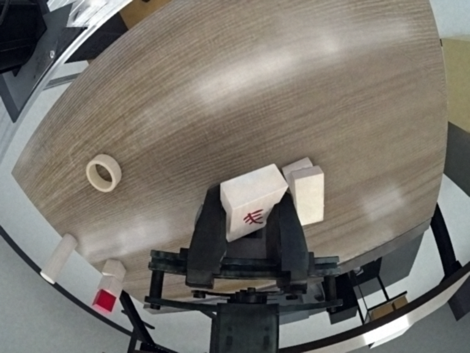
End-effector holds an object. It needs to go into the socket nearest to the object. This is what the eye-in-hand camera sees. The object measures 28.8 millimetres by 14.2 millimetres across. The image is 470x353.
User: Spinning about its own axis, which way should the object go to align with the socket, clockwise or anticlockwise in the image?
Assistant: It should go clockwise.
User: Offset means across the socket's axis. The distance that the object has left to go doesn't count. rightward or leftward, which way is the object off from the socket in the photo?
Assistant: rightward
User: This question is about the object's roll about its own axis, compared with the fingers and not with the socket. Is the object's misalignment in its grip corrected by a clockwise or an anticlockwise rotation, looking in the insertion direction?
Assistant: Clockwise
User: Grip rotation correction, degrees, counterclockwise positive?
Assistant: -27.2°
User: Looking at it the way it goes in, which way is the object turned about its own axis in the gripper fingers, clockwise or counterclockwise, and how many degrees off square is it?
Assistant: 27.2° counterclockwise
